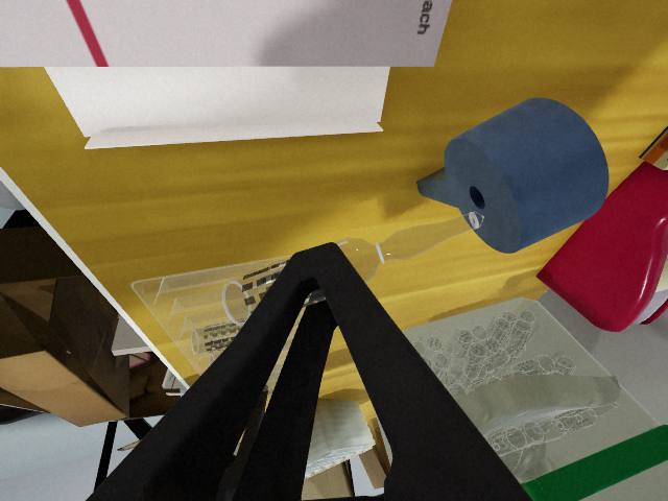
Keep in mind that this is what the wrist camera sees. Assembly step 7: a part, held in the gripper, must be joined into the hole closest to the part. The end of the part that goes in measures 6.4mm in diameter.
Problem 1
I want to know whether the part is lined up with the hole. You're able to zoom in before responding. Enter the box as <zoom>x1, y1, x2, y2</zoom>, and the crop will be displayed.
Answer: <zoom>370, 110, 560, 300</zoom>
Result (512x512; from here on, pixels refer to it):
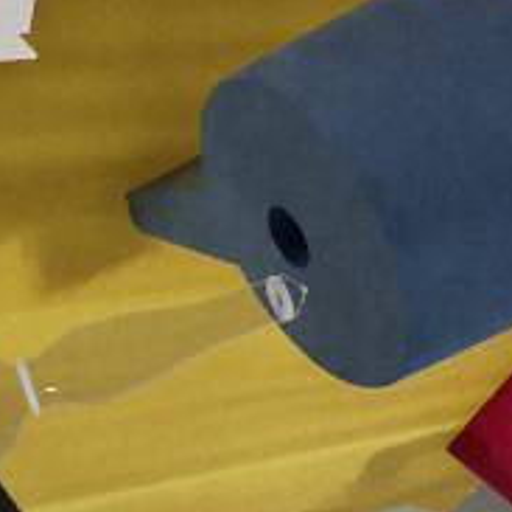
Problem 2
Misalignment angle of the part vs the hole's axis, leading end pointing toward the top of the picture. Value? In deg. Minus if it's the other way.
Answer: -7
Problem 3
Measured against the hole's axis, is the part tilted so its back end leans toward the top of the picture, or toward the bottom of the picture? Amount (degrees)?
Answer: Up, 7 degrees
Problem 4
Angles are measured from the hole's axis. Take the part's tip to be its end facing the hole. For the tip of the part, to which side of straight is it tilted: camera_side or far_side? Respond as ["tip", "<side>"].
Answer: ["tip", "camera_side"]
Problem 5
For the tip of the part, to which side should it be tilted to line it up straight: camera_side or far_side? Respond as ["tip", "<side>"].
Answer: ["tip", "far_side"]
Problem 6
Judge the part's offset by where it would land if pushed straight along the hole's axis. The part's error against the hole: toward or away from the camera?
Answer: Toward
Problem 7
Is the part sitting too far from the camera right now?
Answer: No
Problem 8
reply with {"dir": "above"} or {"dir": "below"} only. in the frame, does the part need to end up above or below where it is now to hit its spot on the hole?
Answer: {"dir": "above"}
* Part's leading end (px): (307, 288)
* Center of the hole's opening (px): (288, 237)
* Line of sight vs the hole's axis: 68 degrees
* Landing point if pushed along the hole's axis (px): (336, 274)
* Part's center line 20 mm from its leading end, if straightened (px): (138, 371)
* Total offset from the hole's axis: 9.0 mm
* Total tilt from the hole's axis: 8 degrees
